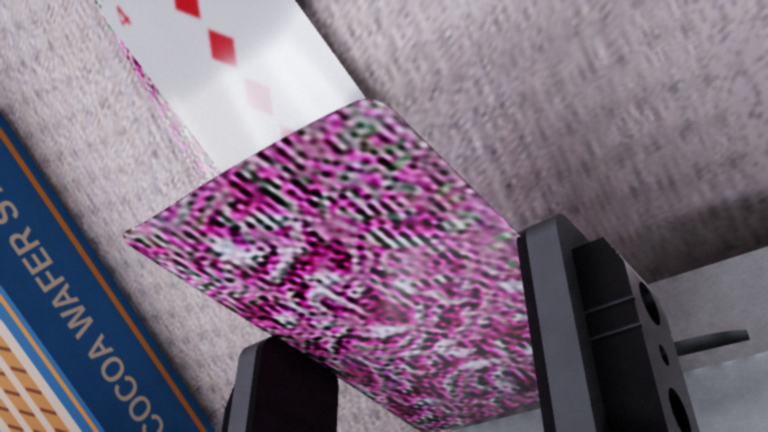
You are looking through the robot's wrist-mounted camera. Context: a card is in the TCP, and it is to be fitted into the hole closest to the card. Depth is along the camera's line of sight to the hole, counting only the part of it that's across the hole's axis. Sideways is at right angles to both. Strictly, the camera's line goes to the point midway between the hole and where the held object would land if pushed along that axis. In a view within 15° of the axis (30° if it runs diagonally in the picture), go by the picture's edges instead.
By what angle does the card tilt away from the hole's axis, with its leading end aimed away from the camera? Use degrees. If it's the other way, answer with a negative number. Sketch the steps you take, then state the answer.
If it were straight, the card would be seen about 37° from end-on
It's seen about 37° from end-on
Its tail end leans 37 - 37 = 0°
Final answer: 0

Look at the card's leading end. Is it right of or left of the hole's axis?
left

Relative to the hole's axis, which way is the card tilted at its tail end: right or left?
left

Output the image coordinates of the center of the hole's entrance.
(606, 366)

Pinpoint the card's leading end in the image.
(528, 404)

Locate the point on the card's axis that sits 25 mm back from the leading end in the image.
(464, 355)

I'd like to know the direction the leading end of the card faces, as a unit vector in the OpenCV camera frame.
[0.62, 0.54, 0.56]

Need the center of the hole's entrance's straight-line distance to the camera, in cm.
16.4 cm

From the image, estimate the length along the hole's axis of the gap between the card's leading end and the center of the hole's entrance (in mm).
9.2

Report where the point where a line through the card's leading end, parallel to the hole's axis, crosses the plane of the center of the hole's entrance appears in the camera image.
(547, 421)

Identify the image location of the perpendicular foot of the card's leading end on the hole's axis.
(589, 346)

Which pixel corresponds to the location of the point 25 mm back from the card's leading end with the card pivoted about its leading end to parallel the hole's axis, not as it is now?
(468, 349)
